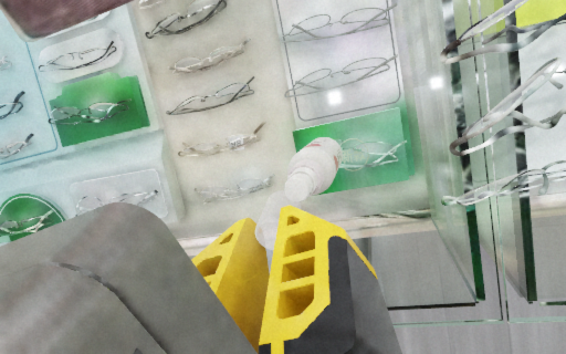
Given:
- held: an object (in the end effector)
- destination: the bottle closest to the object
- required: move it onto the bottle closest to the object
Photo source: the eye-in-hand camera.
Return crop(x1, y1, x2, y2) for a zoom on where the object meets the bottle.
crop(210, 140, 330, 260)
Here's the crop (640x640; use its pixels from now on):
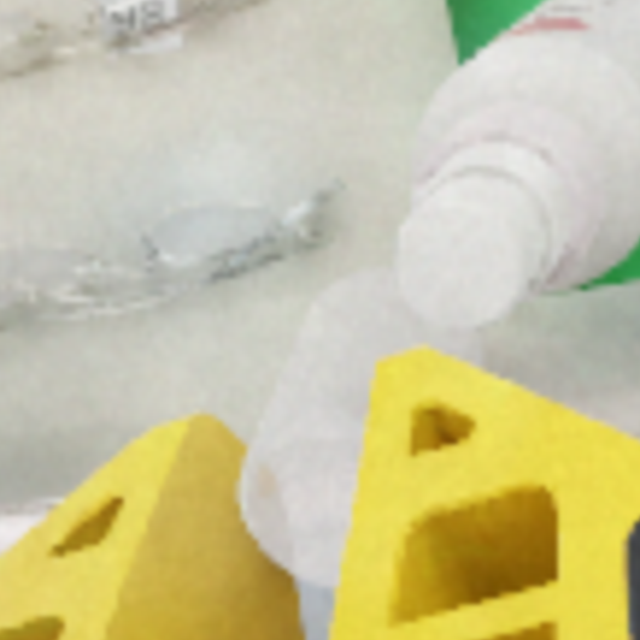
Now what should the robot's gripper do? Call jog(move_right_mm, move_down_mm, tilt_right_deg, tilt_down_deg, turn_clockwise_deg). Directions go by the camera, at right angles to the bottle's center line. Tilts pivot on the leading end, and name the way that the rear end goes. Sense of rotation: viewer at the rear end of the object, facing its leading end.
jog(4.2, -5.8, -3, -13, 0)
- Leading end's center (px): [391, 351]
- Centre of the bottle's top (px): [456, 268]
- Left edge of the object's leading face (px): [301, 347]
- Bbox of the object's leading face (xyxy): [302, 268, 482, 431]
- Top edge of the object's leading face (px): [387, 268]
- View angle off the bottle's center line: 19°
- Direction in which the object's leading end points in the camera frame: [0.18, -0.42, 0.89]
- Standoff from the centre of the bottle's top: 8.0 mm
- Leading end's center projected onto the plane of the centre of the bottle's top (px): [411, 326]
